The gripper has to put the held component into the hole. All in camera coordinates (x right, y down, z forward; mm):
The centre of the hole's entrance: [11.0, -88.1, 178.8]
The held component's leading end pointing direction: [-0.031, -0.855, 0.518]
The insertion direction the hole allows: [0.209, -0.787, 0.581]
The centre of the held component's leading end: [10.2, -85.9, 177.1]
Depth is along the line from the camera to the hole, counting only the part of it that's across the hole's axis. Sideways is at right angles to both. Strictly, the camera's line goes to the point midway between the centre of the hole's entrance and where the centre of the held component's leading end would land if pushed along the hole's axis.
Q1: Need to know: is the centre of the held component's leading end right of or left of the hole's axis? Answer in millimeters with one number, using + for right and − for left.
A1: -0.2
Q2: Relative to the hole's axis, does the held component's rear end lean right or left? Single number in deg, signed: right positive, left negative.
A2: +15
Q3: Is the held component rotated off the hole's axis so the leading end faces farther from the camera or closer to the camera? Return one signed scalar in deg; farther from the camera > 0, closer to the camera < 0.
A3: -1
